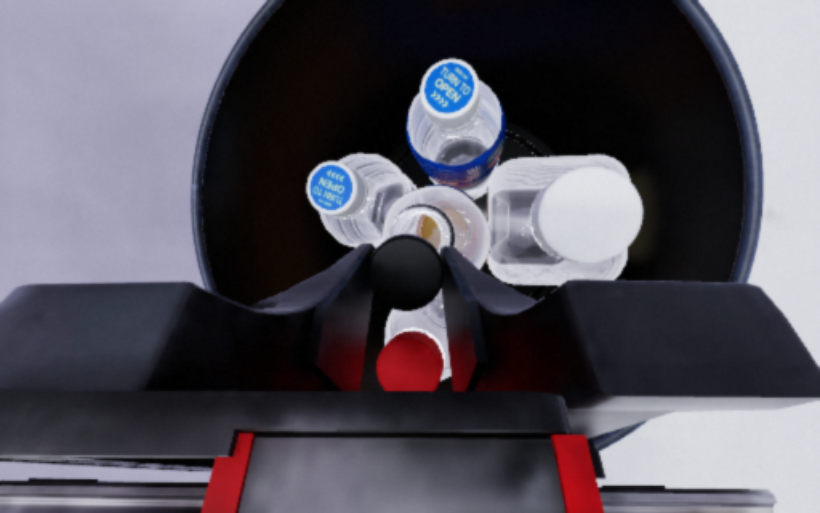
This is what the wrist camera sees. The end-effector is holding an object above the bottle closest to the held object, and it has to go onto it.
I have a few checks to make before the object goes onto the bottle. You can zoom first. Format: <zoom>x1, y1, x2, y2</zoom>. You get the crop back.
<zoom>300, 210, 500, 410</zoom>
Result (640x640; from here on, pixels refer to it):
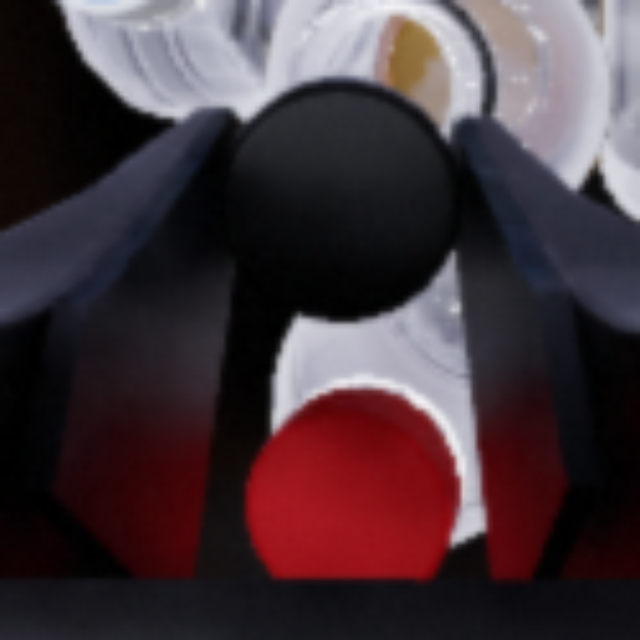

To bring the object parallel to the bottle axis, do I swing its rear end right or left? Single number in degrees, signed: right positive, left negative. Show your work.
Leading end at [342, 191]
10 mm back along its center line: [340, 203]
If it were straight, that would be at [323, 199]
The difference has a component of 16.2 px right
At about 8.02 px/mm, that's 16.2 / 8.02 = 2.0 mm
Its rear end leans asin(2.0 / 10) = 12° that way, so its leading end points left
Answer: -12

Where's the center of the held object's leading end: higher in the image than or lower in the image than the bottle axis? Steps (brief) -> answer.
Leading end at [342, 191], bottle at [371, 89]
Gap along the axis ≈ 5.2 mm
Pushed straight on, it lands at [351, 187]
Its miss has a component of 99.0 px toward the bottom of the picture
Scale that way ≈ 7.45 px/mm
Offset = 99.0 / 7.45 = 13.3 mm
Answer: lower

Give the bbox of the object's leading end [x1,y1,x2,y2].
[227, 75, 458, 305]

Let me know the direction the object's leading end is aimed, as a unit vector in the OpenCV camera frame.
[0.02, -0.10, 0.99]

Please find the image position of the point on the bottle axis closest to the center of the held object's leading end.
[363, 89]
